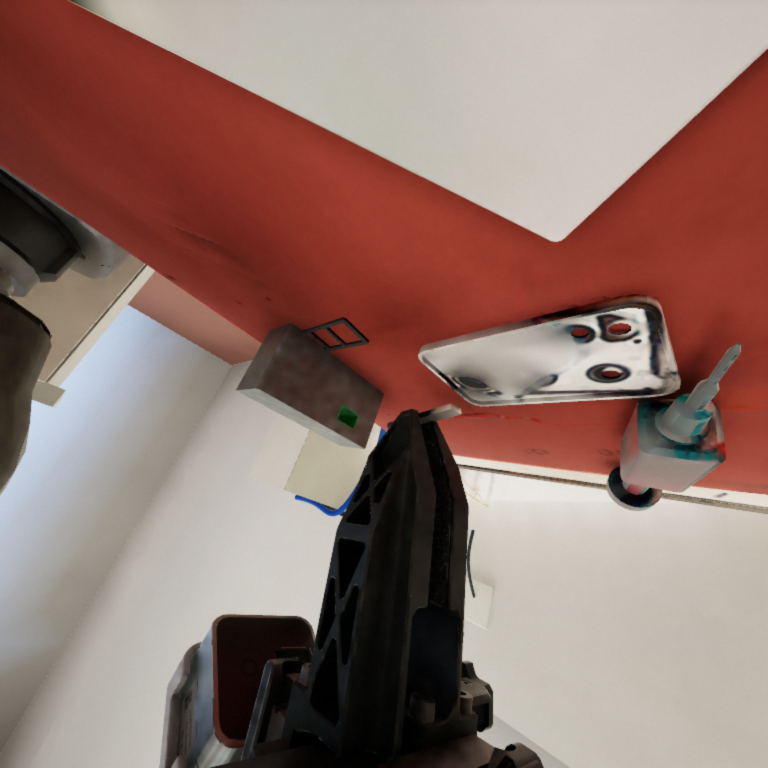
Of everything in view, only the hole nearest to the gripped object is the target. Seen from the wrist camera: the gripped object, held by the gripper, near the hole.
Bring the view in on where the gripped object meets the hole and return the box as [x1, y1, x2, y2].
[310, 330, 490, 510]
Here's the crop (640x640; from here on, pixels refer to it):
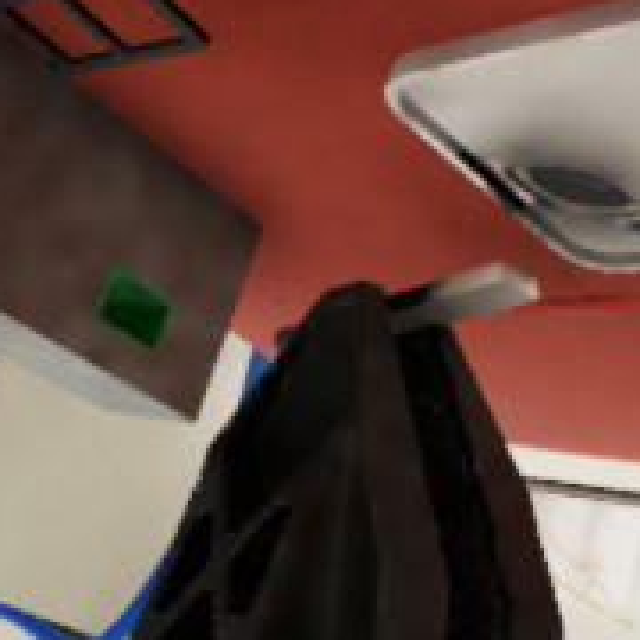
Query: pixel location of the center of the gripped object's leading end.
(284, 348)
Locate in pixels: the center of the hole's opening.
(135, 310)
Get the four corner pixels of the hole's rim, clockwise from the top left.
(116, 269), (171, 304), (154, 350), (97, 316)
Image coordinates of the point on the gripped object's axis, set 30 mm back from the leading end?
(514, 284)
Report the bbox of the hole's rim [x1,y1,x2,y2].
[97, 269, 171, 350]
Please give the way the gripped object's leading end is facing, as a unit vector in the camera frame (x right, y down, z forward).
[-0.67, 0.29, 0.68]
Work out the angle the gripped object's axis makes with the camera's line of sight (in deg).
45 deg
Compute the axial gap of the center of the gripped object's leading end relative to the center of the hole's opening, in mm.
23 mm
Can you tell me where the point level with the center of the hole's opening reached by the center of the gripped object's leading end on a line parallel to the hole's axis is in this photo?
(145, 340)
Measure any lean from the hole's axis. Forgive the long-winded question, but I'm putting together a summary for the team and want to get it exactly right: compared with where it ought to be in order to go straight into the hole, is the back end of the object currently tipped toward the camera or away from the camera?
Toward
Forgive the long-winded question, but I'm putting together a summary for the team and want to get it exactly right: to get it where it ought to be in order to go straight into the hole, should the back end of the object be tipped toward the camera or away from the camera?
Away
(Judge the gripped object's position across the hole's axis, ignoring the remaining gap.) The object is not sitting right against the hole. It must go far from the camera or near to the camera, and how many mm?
Near to the camera, by 2 mm.
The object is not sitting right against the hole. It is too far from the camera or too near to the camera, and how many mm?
Too far from the camera, by 2 mm.
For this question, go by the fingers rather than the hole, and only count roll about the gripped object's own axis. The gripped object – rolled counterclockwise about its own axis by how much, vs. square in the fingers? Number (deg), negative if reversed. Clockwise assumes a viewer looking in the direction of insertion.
6
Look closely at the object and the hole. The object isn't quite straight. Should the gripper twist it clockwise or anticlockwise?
clockwise
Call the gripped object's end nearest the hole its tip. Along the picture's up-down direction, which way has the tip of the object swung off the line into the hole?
Downward
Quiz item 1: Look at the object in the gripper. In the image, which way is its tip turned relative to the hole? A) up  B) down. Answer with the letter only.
B
